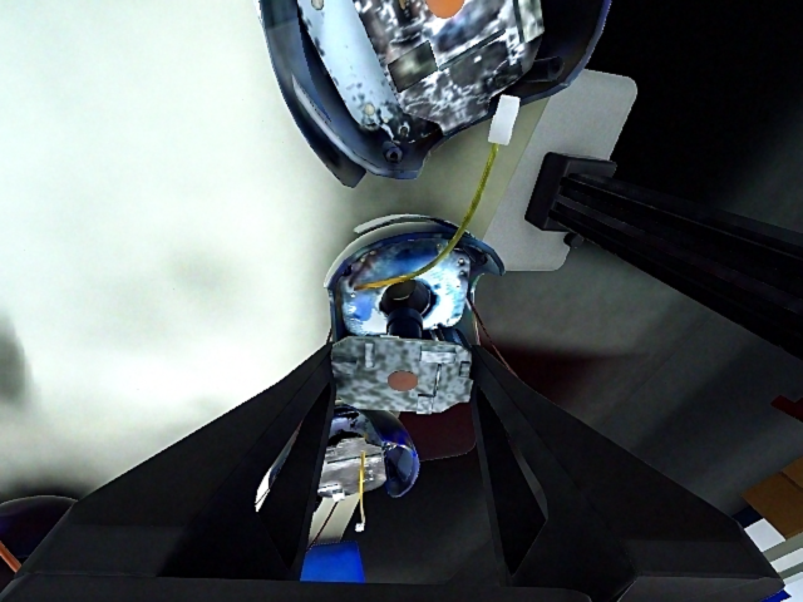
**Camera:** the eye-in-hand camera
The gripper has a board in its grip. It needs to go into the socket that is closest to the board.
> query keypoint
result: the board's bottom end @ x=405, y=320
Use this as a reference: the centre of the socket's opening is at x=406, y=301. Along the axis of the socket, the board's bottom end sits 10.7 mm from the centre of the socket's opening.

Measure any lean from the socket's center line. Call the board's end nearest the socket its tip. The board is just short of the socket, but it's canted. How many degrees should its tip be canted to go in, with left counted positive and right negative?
+13°
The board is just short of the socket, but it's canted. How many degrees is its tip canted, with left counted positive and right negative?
-13°
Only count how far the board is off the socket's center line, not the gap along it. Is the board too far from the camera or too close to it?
Too far from the camera, by 2 mm.
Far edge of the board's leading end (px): x=409, y=334
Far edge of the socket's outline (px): x=412, y=320
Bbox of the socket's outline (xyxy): [380, 279, 430, 321]
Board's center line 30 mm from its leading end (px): x=402, y=373
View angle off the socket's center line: 36°
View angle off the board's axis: 40°
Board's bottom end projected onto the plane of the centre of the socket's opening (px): x=400, y=307
